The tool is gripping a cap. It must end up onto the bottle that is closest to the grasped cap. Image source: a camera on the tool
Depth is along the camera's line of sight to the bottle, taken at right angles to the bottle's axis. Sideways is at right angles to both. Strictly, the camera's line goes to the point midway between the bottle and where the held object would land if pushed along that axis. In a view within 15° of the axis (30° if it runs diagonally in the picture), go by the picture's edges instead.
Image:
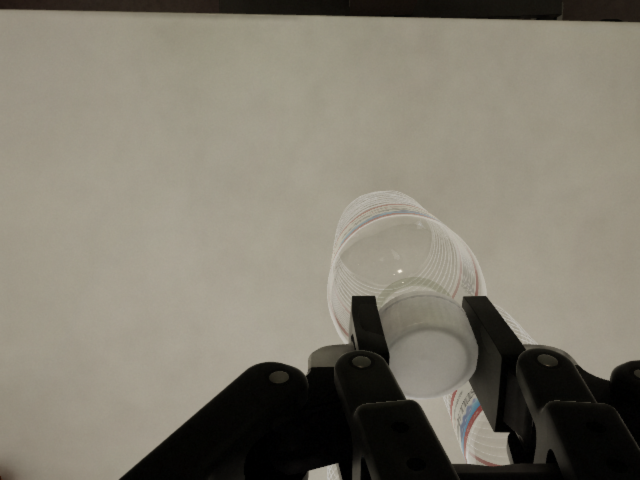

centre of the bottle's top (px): (414, 319)
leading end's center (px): (418, 331)
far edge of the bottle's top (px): (429, 358)
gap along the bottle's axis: 29.0 mm
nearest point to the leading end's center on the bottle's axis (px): (426, 350)
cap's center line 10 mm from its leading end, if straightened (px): (423, 343)
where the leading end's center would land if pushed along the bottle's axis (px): (408, 303)
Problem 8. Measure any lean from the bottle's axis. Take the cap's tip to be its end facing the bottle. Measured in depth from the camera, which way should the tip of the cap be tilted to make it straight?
Away from the camera
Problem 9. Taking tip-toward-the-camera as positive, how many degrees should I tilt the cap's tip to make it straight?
-16.6 degrees
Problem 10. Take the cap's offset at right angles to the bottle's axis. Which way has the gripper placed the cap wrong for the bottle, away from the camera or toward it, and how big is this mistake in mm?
Toward the camera, 6.3 mm.
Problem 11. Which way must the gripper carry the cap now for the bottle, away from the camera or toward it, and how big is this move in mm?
Away from the camera, 6.3 mm.
